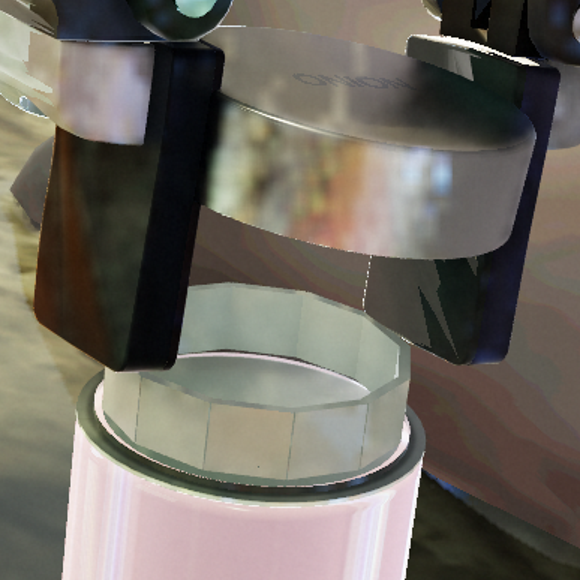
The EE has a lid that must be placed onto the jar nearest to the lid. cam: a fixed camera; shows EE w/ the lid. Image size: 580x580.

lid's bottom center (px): [327, 188]
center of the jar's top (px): [261, 344]
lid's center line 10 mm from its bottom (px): [346, 106]
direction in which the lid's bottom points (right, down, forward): [-0.22, 0.91, 0.34]
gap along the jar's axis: 24.0 mm
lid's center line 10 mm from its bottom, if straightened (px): [337, 106]
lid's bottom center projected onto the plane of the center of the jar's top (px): [303, 377]

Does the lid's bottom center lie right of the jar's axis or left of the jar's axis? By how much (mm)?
5.4 mm right

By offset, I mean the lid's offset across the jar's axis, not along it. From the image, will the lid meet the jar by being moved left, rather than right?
Yes

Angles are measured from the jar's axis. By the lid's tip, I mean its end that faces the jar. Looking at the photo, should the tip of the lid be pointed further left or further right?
It should be pointed further right.

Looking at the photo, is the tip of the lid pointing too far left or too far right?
It's pointing too far left.

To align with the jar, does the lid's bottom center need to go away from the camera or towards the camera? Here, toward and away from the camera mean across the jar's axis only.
away

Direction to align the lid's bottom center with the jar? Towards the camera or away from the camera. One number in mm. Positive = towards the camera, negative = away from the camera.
-8.1

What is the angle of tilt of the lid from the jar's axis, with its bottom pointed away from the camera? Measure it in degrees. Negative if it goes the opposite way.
-4

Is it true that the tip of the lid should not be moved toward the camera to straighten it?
Yes
